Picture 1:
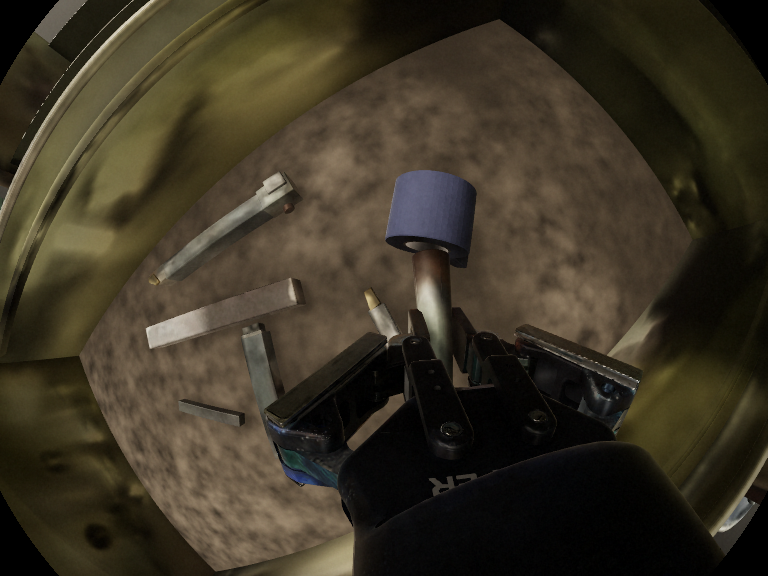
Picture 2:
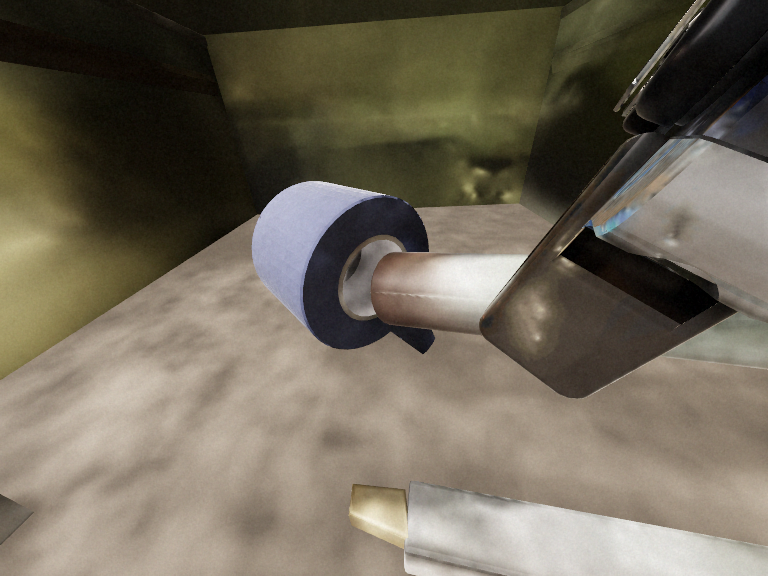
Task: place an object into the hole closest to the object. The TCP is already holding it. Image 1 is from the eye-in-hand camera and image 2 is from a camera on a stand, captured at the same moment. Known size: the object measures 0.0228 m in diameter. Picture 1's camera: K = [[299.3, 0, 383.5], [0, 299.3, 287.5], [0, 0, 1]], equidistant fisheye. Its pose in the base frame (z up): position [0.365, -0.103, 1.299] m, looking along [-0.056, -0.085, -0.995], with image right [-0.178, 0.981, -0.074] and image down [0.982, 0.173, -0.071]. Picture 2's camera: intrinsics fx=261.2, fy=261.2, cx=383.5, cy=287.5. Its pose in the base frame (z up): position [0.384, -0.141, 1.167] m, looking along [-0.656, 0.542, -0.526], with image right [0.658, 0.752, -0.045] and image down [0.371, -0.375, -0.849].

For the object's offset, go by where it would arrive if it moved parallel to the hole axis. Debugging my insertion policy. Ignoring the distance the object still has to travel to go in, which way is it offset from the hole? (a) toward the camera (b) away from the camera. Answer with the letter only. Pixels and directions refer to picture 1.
b

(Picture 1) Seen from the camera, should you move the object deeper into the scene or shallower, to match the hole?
Shallower

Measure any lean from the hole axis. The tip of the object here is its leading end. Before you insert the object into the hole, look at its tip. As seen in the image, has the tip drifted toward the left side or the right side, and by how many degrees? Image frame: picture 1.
The left side, 13 degrees

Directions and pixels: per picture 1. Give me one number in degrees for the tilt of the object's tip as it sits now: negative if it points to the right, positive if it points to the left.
+13°

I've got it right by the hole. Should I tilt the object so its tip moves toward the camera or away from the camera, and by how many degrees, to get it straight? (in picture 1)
Tip toward the camera, 14°

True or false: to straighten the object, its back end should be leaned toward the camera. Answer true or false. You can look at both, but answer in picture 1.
false
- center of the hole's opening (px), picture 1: [426, 247]
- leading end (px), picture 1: [430, 257]
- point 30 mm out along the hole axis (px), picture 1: [418, 298]
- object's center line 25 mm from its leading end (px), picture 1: [433, 297]
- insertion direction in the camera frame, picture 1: [0.18, -0.98, 0.06]
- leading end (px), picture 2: [394, 288]
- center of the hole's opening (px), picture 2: [377, 279]
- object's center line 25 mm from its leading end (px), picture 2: [472, 294]
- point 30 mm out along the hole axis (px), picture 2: [457, 323]
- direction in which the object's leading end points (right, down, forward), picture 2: [-0.77, -0.06, 0.64]
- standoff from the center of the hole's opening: 4.5 mm
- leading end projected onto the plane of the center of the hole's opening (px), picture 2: [384, 283]
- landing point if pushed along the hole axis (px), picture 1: [431, 249]
